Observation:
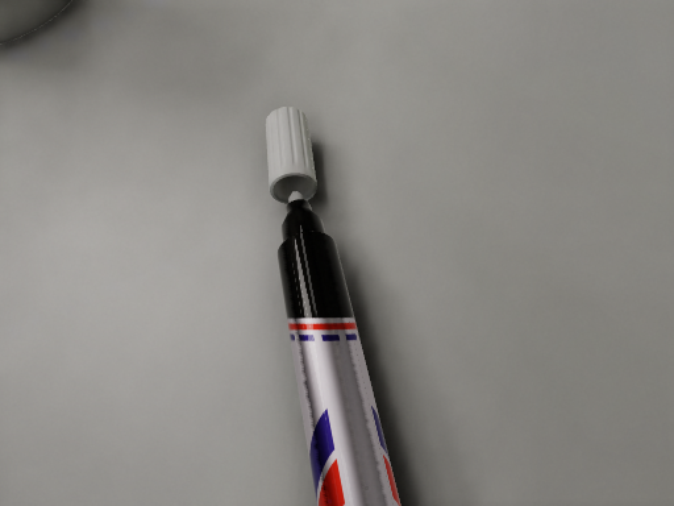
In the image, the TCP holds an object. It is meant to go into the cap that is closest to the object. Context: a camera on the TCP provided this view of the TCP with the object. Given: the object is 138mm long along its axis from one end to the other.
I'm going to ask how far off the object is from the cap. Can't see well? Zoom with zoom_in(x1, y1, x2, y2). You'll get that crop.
zoom_in(190, 130, 340, 280)
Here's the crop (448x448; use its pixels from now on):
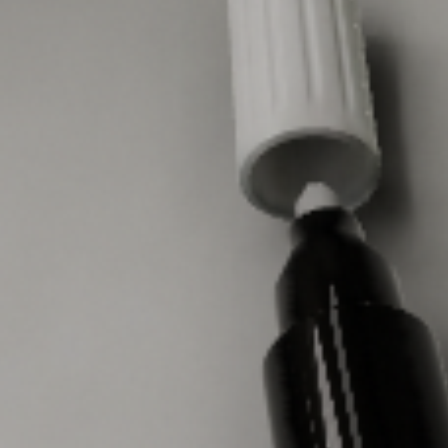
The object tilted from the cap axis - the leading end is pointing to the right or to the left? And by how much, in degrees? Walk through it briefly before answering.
Leading end at (314, 186)
20 mm back along its center line: (348, 352)
If it were straight, that would be at (333, 365)
The difference has a component of 16.5 px to the right
At about 11.78 px/mm, that's 16.5 / 11.78 = 1.4 mm
Its tail end leans asin(1.4 / 20) = 4° that way, so its leading end points to the left
=> 4° left
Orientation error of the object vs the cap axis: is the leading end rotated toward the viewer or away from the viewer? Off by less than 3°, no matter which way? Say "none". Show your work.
Leading end at (314, 186)
20 mm back along its center line: (348, 352)
If it were straight, that would be at (333, 365)
The difference has a component of 10.3 px toward the viewer
At about 6.85 px/mm, that's 10.3 / 6.85 = 1.5 mm
Its tail end leans asin(1.5 / 20) = 4° that way, so its leading end points away from the viewer
=> Away
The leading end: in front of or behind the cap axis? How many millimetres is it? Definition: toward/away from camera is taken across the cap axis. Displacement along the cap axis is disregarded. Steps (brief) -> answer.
Leading end at (314, 186), cap at (310, 178)
Gap along the axis ≈ 3.4 mm
Pushed straight in, it lands at (311, 158)
Its miss has a component of 19.4 px toward the viewer
Scale that way ≈ 7.19 px/mm
Offset = 19.4 / 7.19 = 2.7 mm
=> 2.7 mm in front
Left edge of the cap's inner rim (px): (248, 184)
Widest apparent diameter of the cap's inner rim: 123 px
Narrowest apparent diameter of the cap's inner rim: 82 px
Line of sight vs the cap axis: 49°
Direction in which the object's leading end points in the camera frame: [-0.19, -0.76, 0.62]
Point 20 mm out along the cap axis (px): (327, 351)
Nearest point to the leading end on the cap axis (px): (313, 205)
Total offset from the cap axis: 2.7 mm
